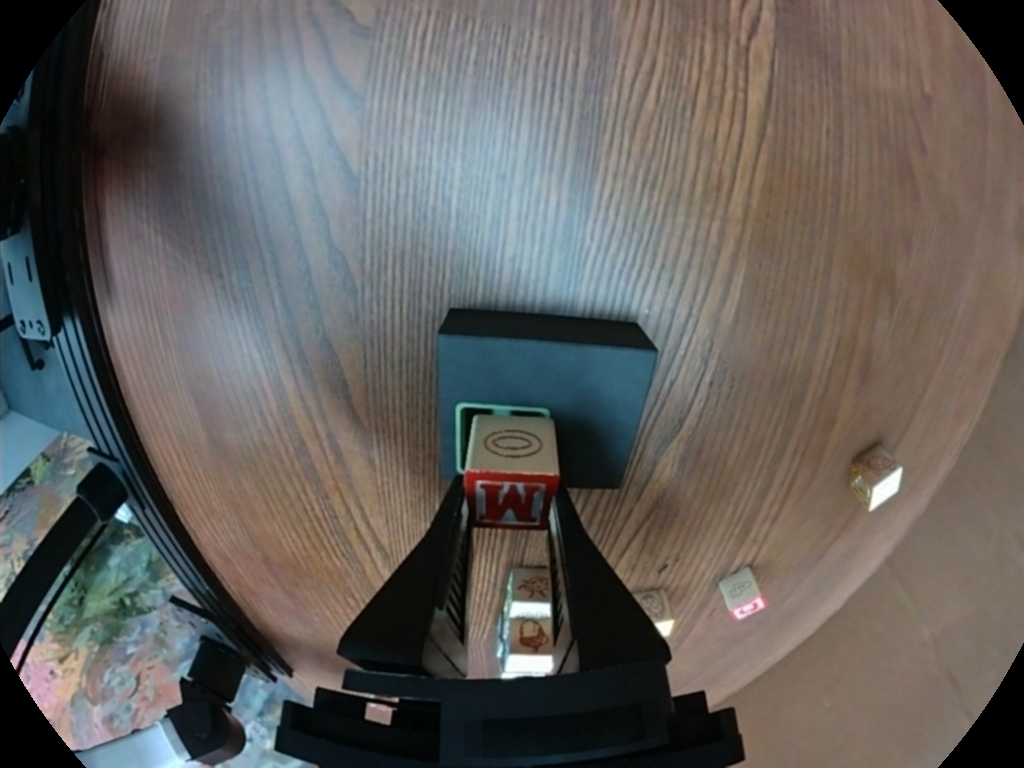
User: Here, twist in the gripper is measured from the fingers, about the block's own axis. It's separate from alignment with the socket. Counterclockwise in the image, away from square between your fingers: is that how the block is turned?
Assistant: No
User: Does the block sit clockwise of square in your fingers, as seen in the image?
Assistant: Yes
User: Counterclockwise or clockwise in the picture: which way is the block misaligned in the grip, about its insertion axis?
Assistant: clockwise
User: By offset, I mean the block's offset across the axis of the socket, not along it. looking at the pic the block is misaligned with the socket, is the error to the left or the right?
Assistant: to the right
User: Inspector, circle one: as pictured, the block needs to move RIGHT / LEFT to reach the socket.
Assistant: Left
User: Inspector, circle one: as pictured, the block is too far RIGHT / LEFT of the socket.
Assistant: Right
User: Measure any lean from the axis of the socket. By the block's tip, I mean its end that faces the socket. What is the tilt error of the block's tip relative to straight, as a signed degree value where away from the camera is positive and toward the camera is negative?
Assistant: -3.7°
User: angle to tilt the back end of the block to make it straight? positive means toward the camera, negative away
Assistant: +3.7°
